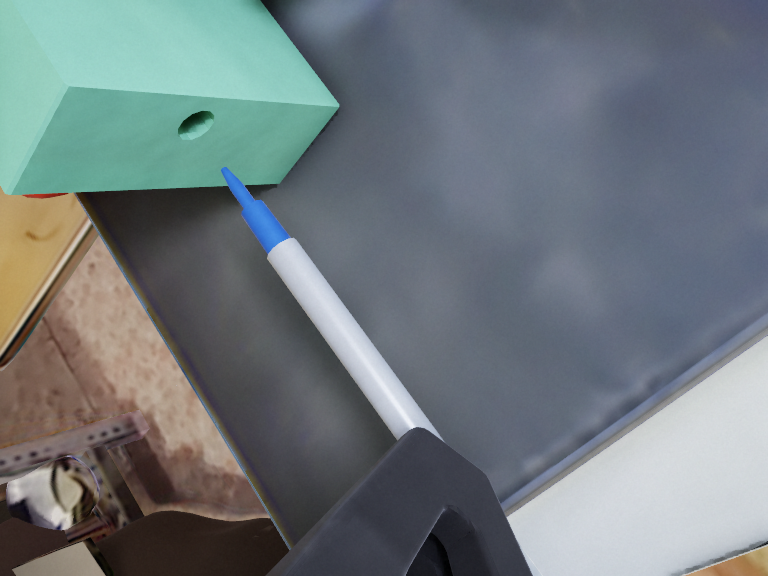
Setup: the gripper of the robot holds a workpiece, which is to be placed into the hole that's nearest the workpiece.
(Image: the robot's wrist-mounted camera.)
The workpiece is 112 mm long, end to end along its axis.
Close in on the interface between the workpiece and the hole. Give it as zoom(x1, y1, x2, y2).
zoom(100, 90, 340, 330)
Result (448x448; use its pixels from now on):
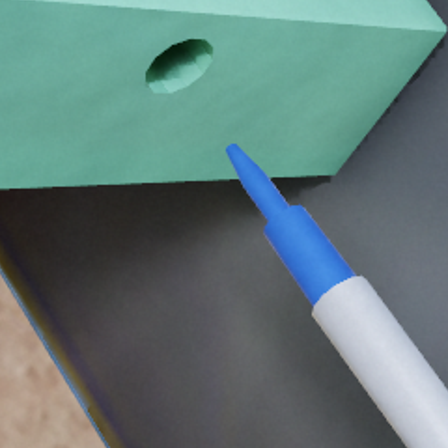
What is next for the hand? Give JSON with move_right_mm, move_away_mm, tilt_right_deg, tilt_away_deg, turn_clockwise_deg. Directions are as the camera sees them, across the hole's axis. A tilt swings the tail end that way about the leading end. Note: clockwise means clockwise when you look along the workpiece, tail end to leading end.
{"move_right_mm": 0.3, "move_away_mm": 1.2, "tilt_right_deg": -1, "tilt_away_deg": -1, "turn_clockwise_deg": 0}
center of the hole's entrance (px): (179, 66)
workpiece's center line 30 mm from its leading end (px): (415, 402)
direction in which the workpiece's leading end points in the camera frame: [-0.58, -0.77, 0.25]
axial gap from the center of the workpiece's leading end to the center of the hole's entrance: 10.7 mm
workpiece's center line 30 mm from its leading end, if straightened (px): (407, 405)
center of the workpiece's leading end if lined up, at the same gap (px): (237, 151)
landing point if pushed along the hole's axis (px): (172, 62)
